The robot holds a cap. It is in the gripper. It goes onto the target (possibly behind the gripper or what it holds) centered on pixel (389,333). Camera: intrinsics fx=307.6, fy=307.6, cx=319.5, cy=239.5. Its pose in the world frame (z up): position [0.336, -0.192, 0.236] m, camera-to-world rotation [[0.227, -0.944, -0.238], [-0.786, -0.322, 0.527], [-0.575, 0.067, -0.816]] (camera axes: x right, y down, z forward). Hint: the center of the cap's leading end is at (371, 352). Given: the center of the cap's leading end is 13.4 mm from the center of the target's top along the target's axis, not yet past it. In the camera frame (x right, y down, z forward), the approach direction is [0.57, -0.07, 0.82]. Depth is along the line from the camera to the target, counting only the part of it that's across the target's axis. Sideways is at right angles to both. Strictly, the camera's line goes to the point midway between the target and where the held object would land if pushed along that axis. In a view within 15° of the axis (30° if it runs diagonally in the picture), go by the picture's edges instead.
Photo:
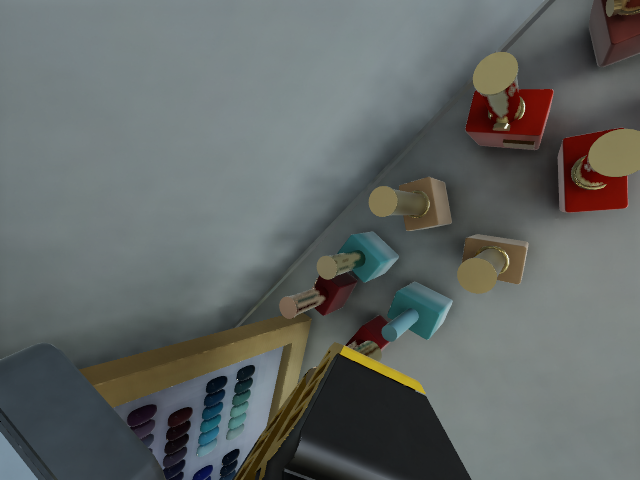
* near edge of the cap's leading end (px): (378, 346)
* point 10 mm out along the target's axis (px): (381, 339)
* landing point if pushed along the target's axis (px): (381, 343)
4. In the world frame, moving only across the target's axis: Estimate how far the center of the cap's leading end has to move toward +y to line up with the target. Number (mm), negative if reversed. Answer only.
-2
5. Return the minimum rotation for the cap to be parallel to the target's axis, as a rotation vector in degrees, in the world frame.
[4, -1, 0]
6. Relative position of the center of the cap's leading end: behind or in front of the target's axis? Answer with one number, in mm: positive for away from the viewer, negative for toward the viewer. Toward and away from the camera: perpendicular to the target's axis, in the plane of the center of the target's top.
8
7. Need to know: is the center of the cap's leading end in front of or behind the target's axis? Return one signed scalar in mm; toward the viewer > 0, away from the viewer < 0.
-8
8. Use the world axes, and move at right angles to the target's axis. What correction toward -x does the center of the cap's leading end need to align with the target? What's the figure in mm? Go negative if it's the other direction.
-8
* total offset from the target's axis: 8 mm
